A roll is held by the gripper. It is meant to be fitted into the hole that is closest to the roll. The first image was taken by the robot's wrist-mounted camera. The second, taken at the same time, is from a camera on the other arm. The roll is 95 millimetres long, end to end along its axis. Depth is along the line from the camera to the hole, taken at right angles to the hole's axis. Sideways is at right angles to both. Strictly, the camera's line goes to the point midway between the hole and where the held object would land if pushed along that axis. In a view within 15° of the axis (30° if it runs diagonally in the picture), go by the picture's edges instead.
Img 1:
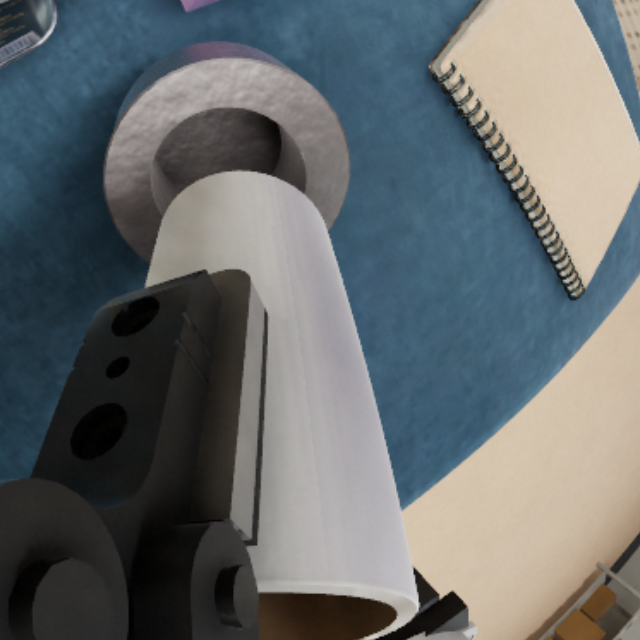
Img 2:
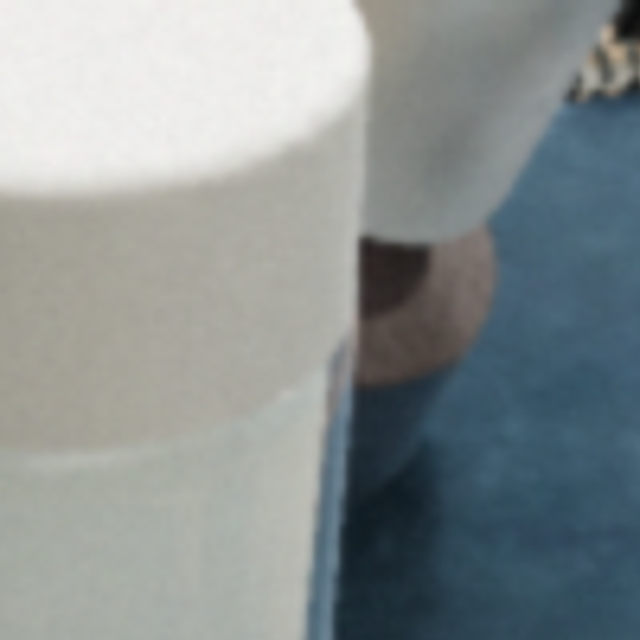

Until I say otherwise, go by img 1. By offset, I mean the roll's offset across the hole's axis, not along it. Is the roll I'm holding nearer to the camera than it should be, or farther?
It's farther than it should be.

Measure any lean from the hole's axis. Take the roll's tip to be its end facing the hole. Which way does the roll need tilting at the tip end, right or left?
Left

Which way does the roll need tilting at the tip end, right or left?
Left

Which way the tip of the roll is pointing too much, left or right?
It points too much to the right.
